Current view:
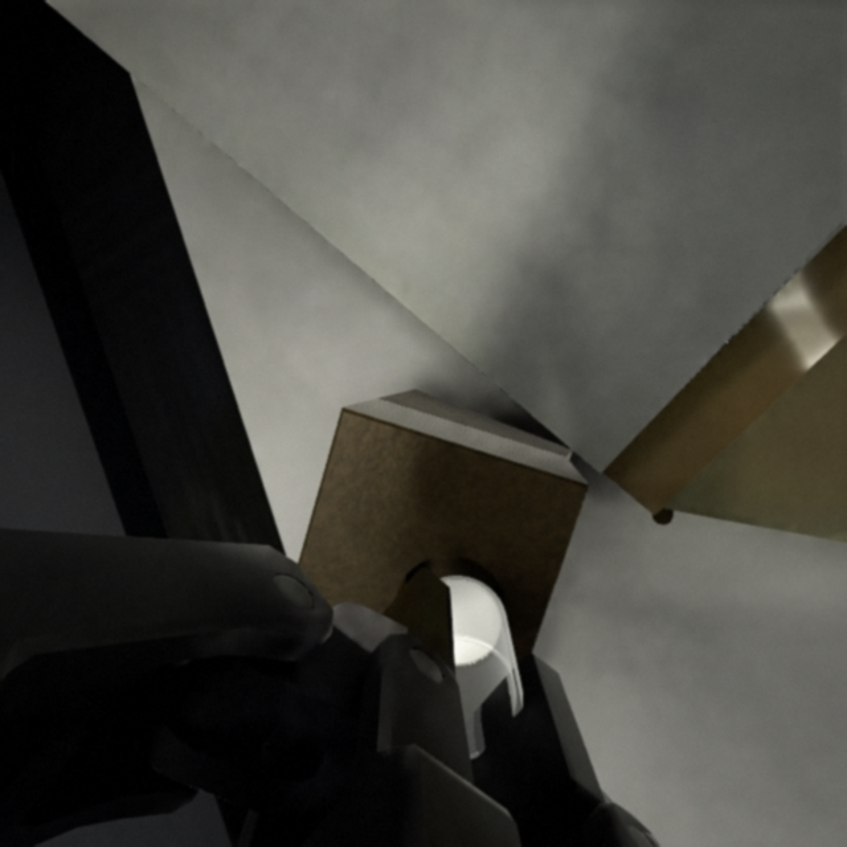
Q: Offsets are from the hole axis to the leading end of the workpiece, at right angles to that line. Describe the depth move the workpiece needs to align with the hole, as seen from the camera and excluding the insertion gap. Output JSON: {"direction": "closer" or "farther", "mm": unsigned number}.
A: {"direction": "closer", "mm": 2}
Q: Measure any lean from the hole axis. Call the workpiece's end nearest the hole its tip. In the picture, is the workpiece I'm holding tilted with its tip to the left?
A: Yes
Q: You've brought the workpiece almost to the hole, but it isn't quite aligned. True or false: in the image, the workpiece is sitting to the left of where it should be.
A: False
